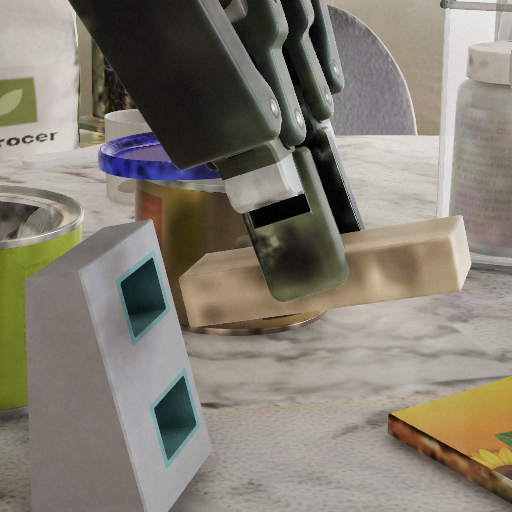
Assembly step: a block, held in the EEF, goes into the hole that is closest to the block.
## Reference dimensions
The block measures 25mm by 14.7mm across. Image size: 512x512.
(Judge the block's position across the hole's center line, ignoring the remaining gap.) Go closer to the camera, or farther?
Farther.
